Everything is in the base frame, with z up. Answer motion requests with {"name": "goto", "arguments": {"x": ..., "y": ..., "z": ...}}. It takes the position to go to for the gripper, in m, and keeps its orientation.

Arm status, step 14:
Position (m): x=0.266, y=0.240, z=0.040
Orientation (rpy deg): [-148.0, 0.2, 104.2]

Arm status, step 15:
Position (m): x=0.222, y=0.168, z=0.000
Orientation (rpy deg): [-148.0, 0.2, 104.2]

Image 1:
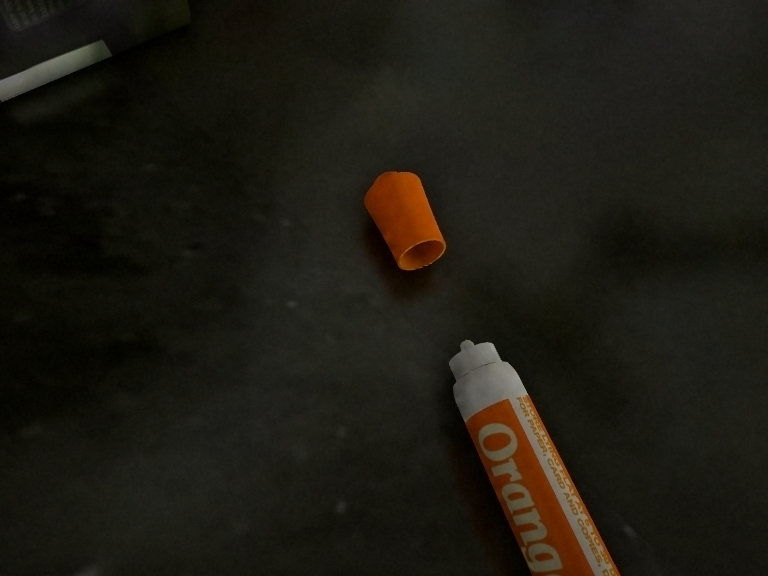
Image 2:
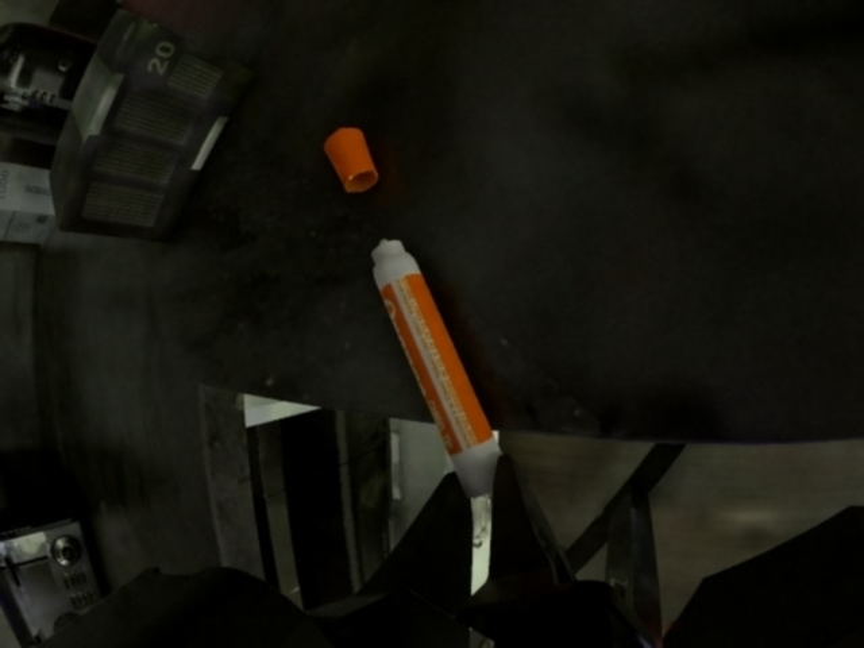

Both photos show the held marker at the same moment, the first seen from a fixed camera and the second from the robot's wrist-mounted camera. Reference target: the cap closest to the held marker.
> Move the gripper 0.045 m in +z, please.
{"name": "goto", "arguments": {"x": 0.222, "y": 0.168, "z": 0.045}}
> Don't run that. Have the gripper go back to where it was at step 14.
{"name": "goto", "arguments": {"x": 0.266, "y": 0.240, "z": 0.040}}
